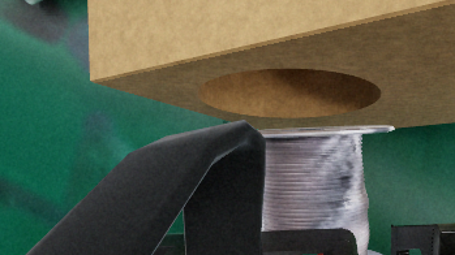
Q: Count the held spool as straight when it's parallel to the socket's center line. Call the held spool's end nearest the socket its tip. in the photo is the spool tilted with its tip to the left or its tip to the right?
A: left

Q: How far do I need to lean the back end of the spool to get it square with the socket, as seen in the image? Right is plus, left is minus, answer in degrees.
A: -2°

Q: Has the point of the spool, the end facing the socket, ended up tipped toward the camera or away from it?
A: Toward the camera

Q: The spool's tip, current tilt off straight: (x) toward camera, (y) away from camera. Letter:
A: x

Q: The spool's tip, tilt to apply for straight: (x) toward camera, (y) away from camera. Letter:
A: y

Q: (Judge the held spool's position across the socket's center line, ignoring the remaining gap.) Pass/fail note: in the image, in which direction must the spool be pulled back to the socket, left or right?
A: Left

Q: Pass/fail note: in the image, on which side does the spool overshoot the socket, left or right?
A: Right

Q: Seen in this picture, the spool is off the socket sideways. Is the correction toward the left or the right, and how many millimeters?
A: Toward the left, 5.4 mm
